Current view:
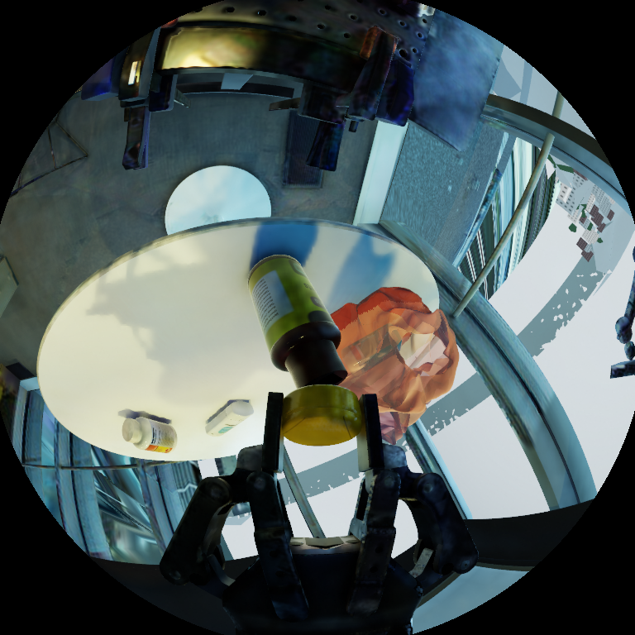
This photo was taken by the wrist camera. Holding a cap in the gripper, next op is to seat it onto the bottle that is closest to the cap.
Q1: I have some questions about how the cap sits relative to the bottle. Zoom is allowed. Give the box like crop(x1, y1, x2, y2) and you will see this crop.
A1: crop(220, 330, 360, 470)
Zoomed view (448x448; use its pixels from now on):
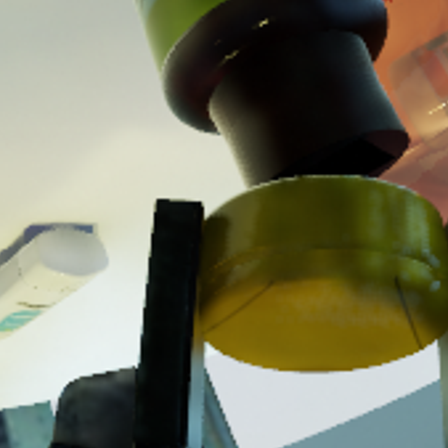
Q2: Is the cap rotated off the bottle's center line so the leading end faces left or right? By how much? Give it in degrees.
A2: Right, 18 degrees
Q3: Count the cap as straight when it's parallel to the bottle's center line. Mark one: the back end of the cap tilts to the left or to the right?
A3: left
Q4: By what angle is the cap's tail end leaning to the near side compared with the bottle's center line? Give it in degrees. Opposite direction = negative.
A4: +18
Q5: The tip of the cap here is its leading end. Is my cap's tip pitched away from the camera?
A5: Yes.
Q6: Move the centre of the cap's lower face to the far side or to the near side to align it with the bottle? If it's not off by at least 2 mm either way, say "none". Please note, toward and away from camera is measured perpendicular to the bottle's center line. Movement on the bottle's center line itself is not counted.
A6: Far side
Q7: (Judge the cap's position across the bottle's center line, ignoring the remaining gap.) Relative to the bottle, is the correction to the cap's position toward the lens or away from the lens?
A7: Away from the lens
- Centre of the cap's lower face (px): (322, 243)
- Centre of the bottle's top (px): (332, 175)
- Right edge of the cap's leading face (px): (443, 222)
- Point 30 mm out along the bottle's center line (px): (401, 315)
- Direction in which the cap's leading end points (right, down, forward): [-0.03, -0.62, 0.79]
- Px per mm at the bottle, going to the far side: 1.6
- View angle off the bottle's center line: 72 degrees
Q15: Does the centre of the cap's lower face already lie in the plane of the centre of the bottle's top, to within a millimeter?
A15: No
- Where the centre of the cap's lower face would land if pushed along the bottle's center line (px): (286, 165)
